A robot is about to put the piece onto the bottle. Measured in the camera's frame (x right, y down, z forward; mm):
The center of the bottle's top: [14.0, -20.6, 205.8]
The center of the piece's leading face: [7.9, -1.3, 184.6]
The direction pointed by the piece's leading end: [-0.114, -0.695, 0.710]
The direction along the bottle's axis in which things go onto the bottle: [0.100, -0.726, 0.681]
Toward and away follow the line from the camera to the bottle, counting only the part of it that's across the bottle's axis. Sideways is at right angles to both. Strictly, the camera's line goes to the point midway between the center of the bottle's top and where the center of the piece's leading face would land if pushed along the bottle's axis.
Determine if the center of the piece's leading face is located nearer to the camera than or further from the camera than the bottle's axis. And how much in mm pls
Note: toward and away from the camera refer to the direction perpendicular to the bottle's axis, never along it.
Nearer, 2.2 mm

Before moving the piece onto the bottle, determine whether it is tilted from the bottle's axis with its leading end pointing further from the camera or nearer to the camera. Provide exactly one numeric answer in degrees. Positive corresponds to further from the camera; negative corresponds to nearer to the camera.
3

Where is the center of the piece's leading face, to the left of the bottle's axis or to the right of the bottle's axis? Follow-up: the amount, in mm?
Left, 3.3 mm

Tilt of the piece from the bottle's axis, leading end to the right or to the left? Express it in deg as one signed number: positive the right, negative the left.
-12
